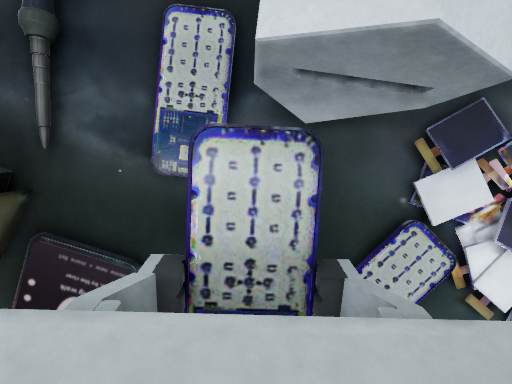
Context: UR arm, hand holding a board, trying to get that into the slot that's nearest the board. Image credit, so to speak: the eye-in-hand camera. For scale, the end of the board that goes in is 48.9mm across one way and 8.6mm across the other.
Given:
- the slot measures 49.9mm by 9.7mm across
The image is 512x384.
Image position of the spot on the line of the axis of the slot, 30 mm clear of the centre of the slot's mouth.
x=346, y=164

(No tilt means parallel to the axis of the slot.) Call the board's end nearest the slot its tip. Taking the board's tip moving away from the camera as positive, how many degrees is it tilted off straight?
-2.4°

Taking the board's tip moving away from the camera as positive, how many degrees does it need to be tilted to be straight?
2.4°

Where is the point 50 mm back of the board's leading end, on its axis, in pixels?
x=251, y=257

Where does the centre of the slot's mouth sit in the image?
x=359, y=81

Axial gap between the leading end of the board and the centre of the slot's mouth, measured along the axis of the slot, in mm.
20.4 mm

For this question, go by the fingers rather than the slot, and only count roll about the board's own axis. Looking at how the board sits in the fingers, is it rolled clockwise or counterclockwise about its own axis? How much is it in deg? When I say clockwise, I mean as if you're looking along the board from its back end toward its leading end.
Clockwise, 1.1°

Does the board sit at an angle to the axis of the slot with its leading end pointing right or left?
Left

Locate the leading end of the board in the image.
x=257, y=126

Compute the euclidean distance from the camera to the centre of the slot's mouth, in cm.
11.8 cm

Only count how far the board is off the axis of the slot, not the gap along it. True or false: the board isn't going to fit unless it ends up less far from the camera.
False

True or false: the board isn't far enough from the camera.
True

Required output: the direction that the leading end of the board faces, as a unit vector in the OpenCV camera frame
[0.05, -0.99, -0.12]

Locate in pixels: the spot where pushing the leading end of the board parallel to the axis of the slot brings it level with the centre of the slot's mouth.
x=264, y=69

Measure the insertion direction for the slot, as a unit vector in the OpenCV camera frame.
[0.13, -0.99, -0.09]

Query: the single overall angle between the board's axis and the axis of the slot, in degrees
5.1°
